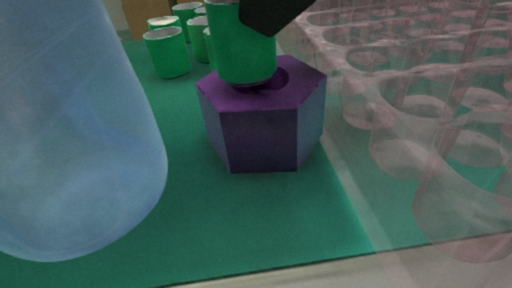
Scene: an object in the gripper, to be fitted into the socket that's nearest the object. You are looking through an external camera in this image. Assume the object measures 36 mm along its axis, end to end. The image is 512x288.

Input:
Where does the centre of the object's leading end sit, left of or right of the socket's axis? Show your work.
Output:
Bottom at [248, 75], socket at [259, 78]
Gap along the axis ≈ 3.6 mm
Pushed straight in, it lands at [248, 82]
Its miss has a component of 11.0 px left
Scale that way ≈ 2.02 px/mm
Offset = 11.0 / 2.02 = 5.4 mm
Final answer: Left

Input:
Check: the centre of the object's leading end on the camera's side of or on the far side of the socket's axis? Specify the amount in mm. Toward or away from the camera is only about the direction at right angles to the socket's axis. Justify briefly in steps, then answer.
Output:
Bottom at [248, 75], socket at [259, 78]
Gap along the axis ≈ 3.6 mm
Pushed straight in, it lands at [248, 82]
Its miss has a component of 3.1 px towards the camera
Scale that way ≈ 0.91 px/mm
Offset = 3.1 / 0.91 = 3.4 mm
Final answer: 3.4 mm to the camera's side

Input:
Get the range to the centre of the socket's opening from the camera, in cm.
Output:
14.4 cm
